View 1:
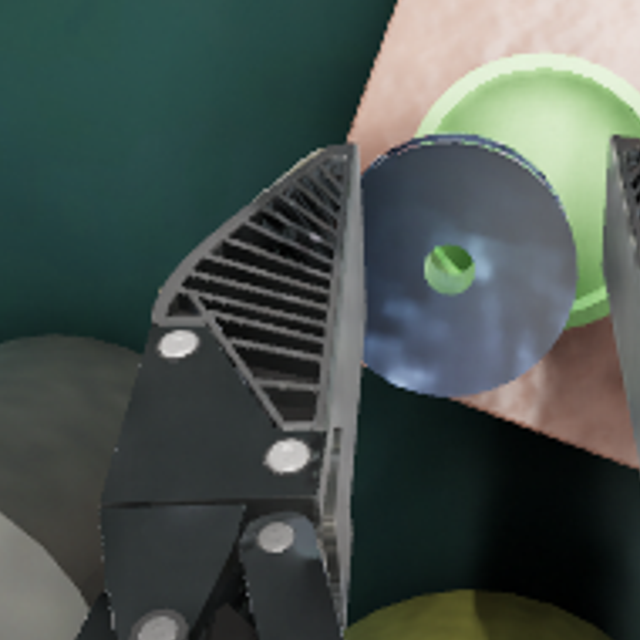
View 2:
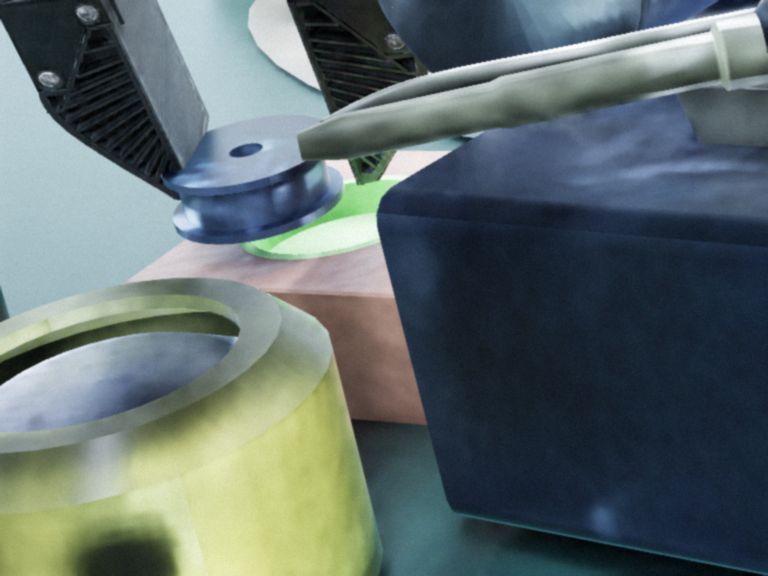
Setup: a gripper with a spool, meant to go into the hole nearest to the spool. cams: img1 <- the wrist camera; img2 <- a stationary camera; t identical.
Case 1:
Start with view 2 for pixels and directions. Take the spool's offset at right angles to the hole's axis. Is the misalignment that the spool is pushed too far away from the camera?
No
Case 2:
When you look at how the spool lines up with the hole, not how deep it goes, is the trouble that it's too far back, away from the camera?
No
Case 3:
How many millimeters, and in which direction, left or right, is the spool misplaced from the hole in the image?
18 mm, left
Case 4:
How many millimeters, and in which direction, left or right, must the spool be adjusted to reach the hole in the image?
18 mm, right
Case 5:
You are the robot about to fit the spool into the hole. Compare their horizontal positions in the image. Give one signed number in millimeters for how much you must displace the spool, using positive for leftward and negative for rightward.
-18 mm
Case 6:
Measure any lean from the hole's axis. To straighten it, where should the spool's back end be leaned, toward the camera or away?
It should be leaned away from the camera.
